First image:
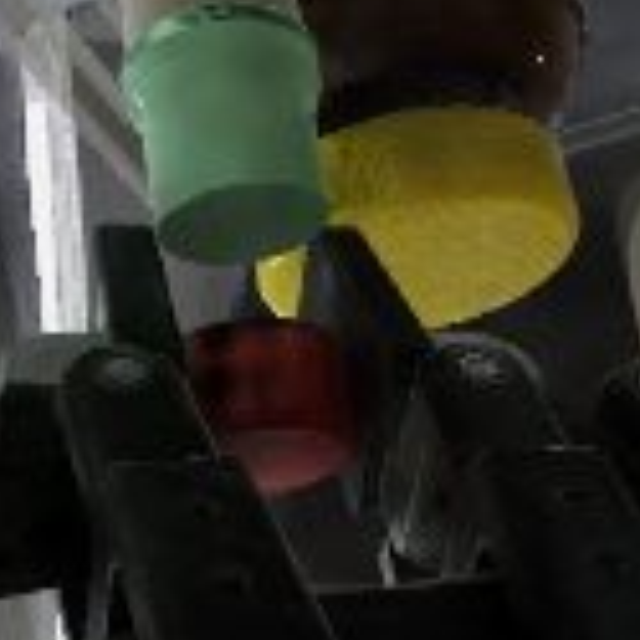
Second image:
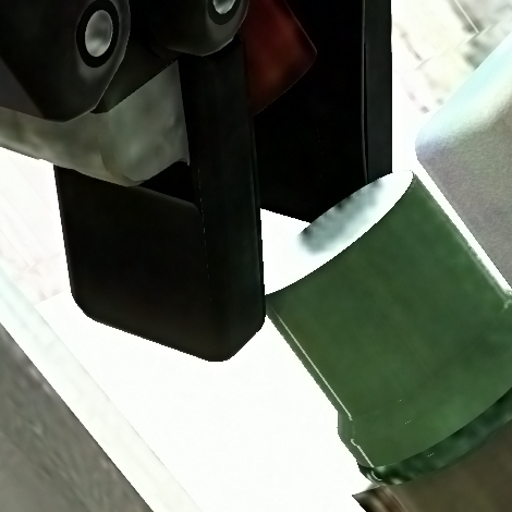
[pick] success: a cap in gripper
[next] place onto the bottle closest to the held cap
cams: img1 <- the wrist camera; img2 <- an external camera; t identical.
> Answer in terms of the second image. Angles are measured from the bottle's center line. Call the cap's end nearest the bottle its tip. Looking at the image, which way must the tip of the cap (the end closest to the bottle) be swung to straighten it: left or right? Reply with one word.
right
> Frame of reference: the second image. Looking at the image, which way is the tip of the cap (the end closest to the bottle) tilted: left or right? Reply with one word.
left
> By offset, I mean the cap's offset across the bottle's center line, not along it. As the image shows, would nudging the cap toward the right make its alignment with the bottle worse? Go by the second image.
No
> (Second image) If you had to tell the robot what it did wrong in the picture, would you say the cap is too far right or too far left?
I'd say it's too far left.
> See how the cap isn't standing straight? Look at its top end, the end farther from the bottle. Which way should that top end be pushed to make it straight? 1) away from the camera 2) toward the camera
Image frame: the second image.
1
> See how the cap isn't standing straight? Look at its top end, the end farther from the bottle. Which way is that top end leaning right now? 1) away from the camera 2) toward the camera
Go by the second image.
2
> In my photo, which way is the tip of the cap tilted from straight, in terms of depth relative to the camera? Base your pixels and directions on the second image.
Away from the camera
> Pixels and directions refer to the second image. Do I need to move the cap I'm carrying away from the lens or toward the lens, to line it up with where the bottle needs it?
I need to move it toward the lens.
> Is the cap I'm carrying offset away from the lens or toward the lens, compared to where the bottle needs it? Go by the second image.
It's offset away from the lens.
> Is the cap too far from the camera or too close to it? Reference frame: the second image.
Too far from the camera, by 3.6 mm.
